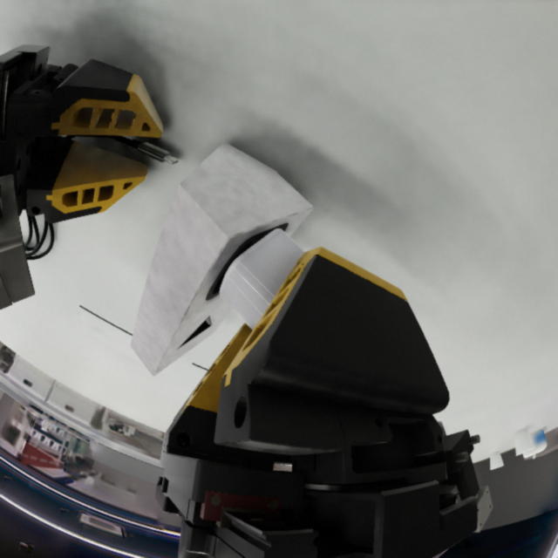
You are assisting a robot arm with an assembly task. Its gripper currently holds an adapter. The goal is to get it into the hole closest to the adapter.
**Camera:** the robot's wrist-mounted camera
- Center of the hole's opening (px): (246, 262)
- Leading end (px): (246, 261)
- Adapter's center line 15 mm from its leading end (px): (270, 286)
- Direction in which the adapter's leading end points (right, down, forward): [-0.70, -0.71, 0.08]
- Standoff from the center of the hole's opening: 4 mm
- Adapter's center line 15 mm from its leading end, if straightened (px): (270, 286)
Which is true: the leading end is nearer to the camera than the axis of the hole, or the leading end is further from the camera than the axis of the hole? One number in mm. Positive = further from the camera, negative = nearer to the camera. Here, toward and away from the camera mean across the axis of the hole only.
-16
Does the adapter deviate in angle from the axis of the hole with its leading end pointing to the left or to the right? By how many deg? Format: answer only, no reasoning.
Left, 2°
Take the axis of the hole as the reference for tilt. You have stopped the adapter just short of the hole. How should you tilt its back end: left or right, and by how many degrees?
Left, 2°
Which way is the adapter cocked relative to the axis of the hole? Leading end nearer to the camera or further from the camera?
Nearer
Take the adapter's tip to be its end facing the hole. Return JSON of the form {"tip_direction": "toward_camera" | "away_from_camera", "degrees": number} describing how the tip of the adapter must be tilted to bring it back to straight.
{"tip_direction": "away_from_camera", "degrees": 2}
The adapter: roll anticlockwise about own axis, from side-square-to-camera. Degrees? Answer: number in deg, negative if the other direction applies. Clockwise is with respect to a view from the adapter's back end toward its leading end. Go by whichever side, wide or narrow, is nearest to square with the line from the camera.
-29
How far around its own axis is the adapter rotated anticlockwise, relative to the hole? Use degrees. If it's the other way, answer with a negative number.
+20
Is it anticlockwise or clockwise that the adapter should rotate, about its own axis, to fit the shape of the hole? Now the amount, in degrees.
Clockwise, 20°
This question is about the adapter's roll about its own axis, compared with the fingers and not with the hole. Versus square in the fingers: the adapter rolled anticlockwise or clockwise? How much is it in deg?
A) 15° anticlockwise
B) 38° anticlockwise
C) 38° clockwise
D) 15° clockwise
A
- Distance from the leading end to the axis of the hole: 16 mm
